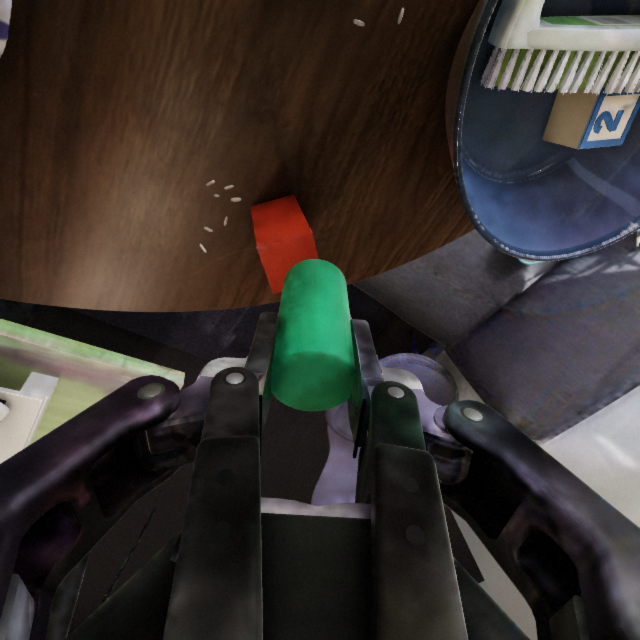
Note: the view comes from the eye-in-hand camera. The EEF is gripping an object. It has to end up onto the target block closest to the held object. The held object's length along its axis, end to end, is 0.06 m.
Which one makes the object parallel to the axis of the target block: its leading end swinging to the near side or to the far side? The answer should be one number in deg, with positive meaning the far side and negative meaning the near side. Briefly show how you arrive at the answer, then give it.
If it were straight, the object would be seen about 34° from end-on
It's seen about 31° from end-on
Its rear end leans 34 - 31 = 3° to the near side, so its leading end points to the far side
Answer: -3
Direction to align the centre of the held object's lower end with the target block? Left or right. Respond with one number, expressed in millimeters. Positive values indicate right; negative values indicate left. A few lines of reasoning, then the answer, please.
Leading end at (314, 286), target block at (291, 265)
Gap along the axis ≈ 25.2 mm
Pushed straight on, it lands at (305, 261)
Its miss has a component of 14.1 px right
Scale that way ≈ 1.93 px/mm
Offset = 14.1 / 1.93 = 7.3 mm
Answer: -7.3
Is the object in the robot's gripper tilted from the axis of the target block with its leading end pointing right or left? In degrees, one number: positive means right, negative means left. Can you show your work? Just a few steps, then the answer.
Leading end at (314, 286)
50 mm back along its center line: (312, 361)
If it were straight, that would be at (343, 360)
The difference has a component of 28.7 px left
At about 2.89 px/mm, that's 28.7 / 2.89 = 9.9 mm
Its rear end leans asin(9.9 / 50) = 11° that way, so its leading end points right
Answer: +11
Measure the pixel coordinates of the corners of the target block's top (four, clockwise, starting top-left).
(256, 248), (312, 232), (323, 280), (272, 295)
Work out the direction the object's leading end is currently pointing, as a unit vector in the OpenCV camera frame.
[0.00, -0.60, 0.80]
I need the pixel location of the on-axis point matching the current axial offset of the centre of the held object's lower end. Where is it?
(299, 290)
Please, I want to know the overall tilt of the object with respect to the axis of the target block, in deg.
12
